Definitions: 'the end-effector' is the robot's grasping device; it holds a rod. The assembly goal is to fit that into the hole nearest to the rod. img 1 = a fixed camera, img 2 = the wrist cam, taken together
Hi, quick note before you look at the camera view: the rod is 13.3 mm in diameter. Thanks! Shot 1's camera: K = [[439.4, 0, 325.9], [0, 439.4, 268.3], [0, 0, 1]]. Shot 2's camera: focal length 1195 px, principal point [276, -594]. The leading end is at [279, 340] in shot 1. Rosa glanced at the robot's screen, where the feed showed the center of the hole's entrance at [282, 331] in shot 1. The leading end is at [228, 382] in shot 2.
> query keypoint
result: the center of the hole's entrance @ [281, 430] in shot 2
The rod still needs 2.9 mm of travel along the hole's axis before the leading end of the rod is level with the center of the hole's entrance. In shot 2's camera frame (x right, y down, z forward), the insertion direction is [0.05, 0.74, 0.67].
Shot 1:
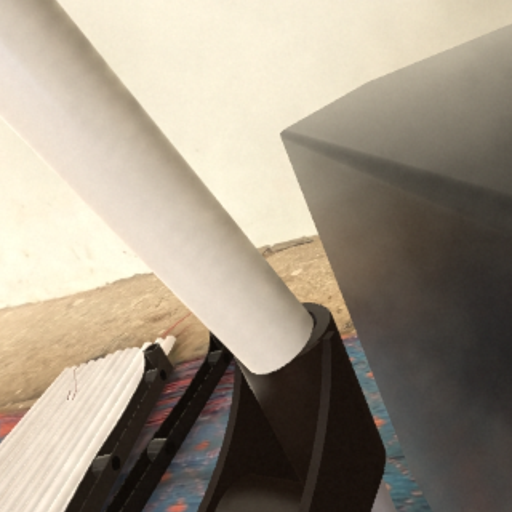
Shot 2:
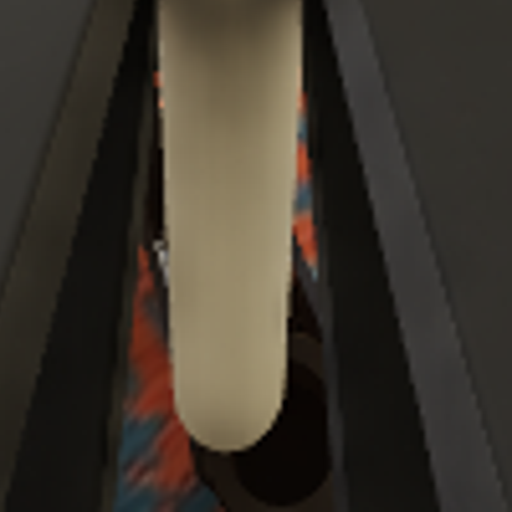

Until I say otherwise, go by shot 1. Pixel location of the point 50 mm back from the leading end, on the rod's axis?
[28, 58]
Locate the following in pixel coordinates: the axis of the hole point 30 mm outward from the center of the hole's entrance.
[210, 180]
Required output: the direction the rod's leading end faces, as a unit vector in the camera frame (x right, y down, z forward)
[0.52, 0.72, 0.46]
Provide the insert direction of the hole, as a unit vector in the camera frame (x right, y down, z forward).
[0.33, 0.85, 0.41]
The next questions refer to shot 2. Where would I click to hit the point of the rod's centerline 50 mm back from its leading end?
[230, 148]
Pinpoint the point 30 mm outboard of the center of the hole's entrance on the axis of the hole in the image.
[269, 382]
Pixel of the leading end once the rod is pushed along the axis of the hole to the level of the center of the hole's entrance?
[230, 387]
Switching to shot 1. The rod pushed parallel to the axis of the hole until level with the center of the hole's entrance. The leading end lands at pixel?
[285, 354]
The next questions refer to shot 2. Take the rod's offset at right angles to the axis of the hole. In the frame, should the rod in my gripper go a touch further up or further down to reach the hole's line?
down
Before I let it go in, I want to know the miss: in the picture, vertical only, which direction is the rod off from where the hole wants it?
Up
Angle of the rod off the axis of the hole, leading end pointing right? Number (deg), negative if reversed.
-3.9
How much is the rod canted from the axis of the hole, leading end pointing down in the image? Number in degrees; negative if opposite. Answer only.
12.9
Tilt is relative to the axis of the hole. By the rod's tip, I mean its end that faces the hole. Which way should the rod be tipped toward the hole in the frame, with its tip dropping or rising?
rising
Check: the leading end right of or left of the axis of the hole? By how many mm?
Left, 6.3 mm
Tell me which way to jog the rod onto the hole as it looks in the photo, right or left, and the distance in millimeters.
Right, 6.3 millimeters
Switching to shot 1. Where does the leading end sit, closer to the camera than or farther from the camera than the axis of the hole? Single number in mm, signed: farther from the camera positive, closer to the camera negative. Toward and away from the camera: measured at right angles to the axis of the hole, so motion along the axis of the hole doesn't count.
-7.4
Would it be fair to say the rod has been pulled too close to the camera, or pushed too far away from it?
pulled
